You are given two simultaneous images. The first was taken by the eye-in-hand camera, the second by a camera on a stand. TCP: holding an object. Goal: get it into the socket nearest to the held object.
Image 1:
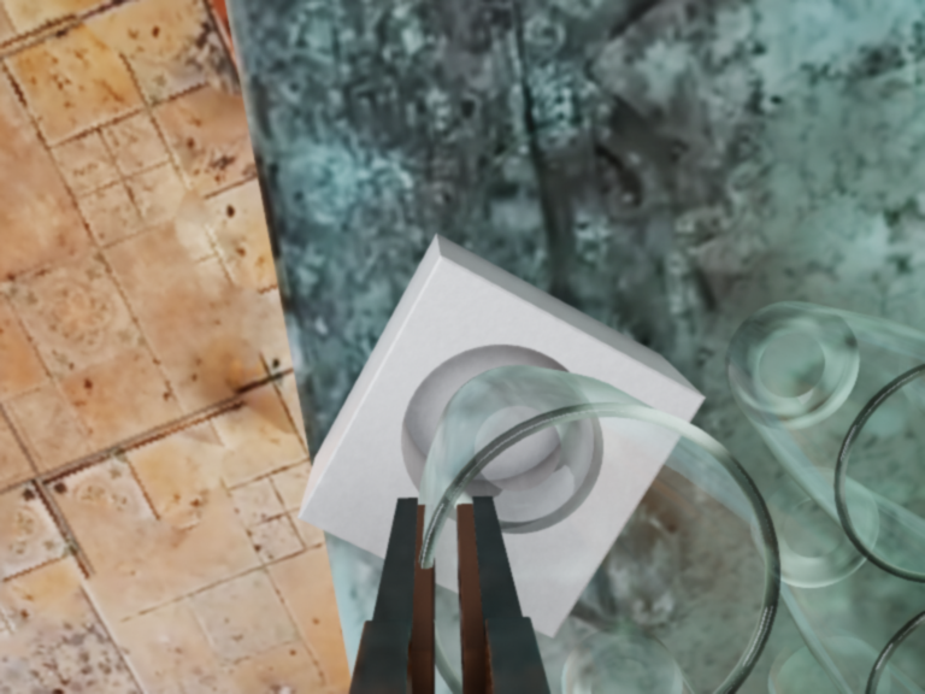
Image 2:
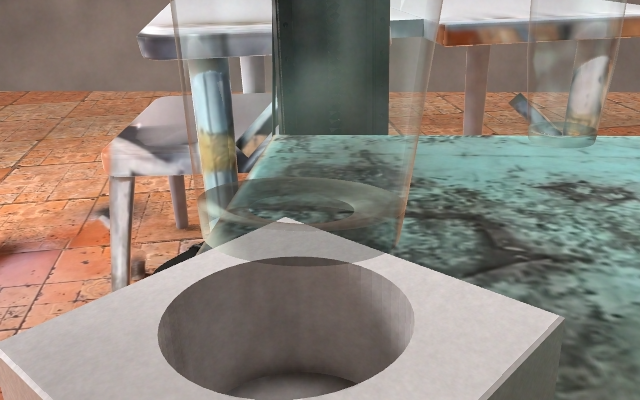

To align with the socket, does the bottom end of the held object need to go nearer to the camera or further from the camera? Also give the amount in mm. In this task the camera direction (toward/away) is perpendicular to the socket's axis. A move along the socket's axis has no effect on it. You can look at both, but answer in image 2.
4.5 mm nearer
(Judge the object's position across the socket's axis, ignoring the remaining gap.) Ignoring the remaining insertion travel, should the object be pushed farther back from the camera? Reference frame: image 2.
No.
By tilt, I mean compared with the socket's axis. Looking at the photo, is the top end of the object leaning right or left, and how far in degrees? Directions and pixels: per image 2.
Right, 4.1°
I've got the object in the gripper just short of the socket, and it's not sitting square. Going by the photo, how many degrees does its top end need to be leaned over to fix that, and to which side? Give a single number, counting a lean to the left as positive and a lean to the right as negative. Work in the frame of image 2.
4.1°
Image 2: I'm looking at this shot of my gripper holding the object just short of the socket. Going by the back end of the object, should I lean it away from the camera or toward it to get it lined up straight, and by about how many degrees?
Toward the camera, 6.7°
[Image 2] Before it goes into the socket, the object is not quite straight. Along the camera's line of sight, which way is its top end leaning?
Away from the camera
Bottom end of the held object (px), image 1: (514, 444)
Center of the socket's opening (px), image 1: (499, 439)
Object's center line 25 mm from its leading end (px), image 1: (528, 466)
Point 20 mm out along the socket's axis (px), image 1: (505, 463)
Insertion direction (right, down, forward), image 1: [-0.05, -0.25, 0.97]
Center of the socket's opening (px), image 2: (287, 314)
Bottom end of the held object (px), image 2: (301, 231)
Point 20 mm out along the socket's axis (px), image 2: (282, 237)
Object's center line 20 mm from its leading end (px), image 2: (303, 146)
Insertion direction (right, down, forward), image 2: [0.03, 0.93, 0.37]
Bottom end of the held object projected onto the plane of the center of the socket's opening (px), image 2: (304, 303)
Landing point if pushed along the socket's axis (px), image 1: (508, 421)
